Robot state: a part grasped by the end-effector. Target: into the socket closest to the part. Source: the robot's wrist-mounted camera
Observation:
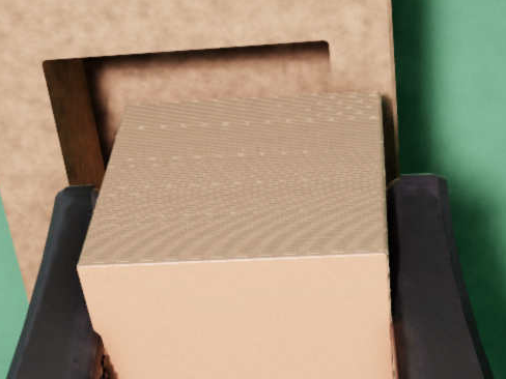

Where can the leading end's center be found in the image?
(264, 194)

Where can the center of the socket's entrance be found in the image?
(202, 171)

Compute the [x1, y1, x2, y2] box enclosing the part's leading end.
[124, 89, 390, 285]

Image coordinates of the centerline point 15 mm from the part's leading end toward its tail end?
(256, 273)

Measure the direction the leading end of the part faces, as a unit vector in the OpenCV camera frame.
[0.02, -0.58, 0.81]

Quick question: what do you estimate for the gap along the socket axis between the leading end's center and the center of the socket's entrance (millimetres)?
3.2

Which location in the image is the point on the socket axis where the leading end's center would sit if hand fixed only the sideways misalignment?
(199, 184)

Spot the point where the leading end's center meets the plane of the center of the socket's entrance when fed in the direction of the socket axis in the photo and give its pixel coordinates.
(266, 181)

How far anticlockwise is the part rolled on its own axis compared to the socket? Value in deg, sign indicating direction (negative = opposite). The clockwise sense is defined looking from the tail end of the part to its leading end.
-0.5

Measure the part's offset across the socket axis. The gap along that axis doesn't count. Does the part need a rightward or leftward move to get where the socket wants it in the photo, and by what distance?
Leftward, 8.3 mm

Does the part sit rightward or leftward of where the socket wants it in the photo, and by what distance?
Rightward, 8.3 mm

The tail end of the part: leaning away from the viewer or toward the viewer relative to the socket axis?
away

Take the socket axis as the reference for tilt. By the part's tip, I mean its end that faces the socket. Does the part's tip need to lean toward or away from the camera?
It needs to lean away from the camera.

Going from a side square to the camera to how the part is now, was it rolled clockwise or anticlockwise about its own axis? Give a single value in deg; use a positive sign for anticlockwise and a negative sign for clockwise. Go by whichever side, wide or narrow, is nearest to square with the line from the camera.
10.6

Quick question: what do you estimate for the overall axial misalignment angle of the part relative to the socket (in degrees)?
6.7
